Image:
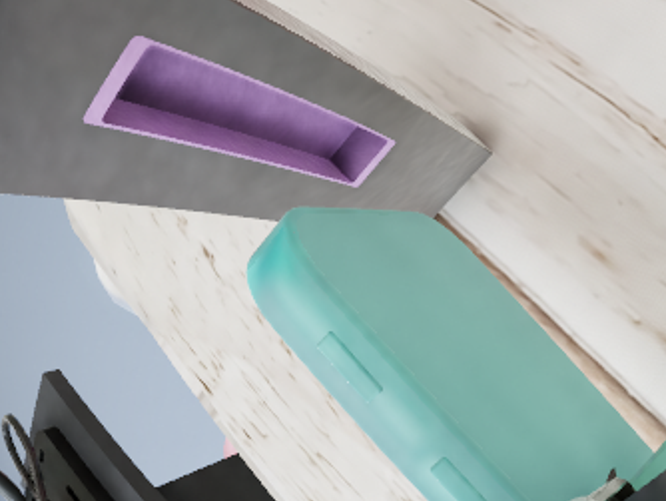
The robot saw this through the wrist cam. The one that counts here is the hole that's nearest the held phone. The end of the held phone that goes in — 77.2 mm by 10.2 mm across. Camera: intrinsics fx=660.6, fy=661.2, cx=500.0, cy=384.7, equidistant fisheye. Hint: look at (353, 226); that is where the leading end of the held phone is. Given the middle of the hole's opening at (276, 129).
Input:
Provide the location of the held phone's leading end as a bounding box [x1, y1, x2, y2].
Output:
[240, 202, 426, 255]
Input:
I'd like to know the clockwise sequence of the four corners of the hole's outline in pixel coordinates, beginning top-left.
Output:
(150, 41), (389, 140), (352, 184), (99, 122)
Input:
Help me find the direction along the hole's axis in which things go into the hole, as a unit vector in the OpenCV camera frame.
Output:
[-0.67, -0.73, 0.10]
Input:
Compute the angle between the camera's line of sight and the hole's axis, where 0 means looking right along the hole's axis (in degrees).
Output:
55°
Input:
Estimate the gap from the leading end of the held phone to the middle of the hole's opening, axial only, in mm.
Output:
27.5 mm
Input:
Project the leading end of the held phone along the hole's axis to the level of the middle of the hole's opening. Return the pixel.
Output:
(271, 137)
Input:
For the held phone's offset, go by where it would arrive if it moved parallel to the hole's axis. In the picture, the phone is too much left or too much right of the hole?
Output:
Too much left
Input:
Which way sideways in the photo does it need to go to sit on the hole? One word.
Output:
right
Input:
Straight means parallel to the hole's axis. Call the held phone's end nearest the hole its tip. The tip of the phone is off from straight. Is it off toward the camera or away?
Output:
toward
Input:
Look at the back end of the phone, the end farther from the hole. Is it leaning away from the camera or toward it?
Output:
Away
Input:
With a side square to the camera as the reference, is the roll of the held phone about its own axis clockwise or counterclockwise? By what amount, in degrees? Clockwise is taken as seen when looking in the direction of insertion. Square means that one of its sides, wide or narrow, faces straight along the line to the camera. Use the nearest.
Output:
counterclockwise, 18°
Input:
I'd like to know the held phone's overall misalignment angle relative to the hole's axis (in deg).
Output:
7°
